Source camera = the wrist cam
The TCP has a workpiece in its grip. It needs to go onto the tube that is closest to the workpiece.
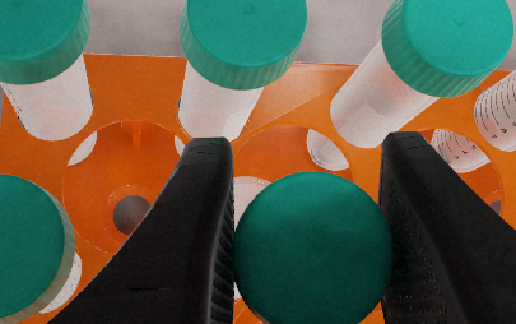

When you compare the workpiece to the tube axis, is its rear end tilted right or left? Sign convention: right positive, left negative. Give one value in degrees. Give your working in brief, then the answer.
Leading end at (309, 255)
10 mm back along its center line: (313, 251)
If it were straight, that would be at (325, 247)
The difference has a component of 11.4 px left
At about 7.85 px/mm, that's 11.4 / 7.85 = 1.5 mm
Its rear end leans asin(1.5 / 10) = 9° that way, so its leading end points right
Answer: -9

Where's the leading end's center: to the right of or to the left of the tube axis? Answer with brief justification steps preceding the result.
Leading end at (309, 255), tube at (246, 232)
Gap along the axis ≈ 10.0 mm
Pushed straight on, it lands at (296, 261)
Its miss has a component of 50.5 px right
Scale that way ≈ 6.69 px/mm
Offset = 50.5 / 6.69 = 7.5 mm
Answer: right

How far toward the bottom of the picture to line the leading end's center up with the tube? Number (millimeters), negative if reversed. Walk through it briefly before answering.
Leading end at (309, 255), tube at (246, 232)
Gap along the axis ≈ 10.0 mm
Pushed straight on, it lands at (296, 261)
Its miss has a component of 28.3 px toward the bottom of the picture
Scale that way ≈ 7.01 px/mm
Offset = 28.3 / 7.01 = 4.0 mm
Answer: -4.0

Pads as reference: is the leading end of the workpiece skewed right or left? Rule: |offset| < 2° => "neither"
neither

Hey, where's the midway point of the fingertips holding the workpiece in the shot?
(304, 182)

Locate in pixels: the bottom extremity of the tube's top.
(245, 291)

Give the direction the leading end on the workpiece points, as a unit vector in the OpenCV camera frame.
[-0.02, 0.32, 0.95]
